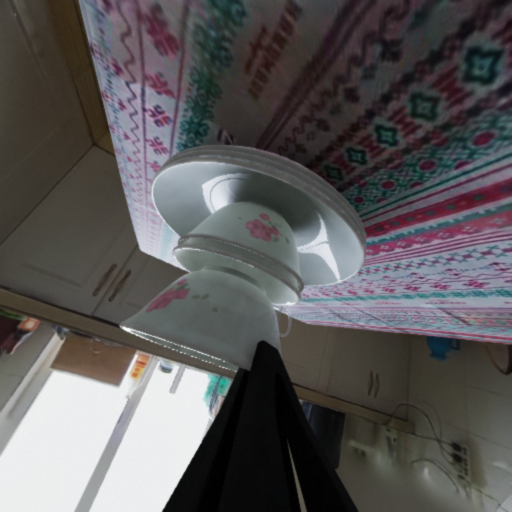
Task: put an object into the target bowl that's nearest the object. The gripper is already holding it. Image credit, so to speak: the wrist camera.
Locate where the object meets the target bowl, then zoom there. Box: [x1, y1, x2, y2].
[70, 140, 340, 410]
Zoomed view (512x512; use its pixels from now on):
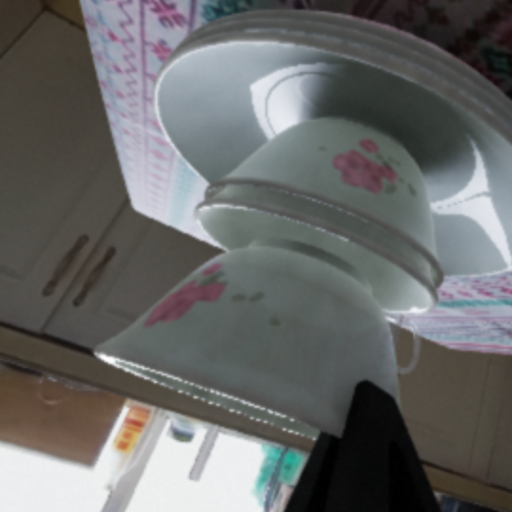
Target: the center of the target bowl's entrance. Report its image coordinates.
(313, 267)
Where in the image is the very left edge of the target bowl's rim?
(200, 225)
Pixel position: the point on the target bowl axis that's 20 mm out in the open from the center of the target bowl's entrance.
(296, 311)
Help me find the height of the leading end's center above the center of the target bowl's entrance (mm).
4.9 mm
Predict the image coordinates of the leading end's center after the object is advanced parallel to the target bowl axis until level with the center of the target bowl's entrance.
(313, 263)
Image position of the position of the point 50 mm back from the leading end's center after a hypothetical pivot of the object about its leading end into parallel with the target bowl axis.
(260, 401)
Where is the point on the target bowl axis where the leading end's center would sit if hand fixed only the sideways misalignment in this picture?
(308, 278)
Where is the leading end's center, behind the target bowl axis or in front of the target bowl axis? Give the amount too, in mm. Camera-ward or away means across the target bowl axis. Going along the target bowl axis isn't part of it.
Unclear from this view: somewhere between 16.0 mm in front and 1.0 mm in front. I'd look again from closer, or from another side.
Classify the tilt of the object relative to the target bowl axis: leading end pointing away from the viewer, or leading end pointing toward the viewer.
away
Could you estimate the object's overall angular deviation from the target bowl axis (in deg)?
8.6°
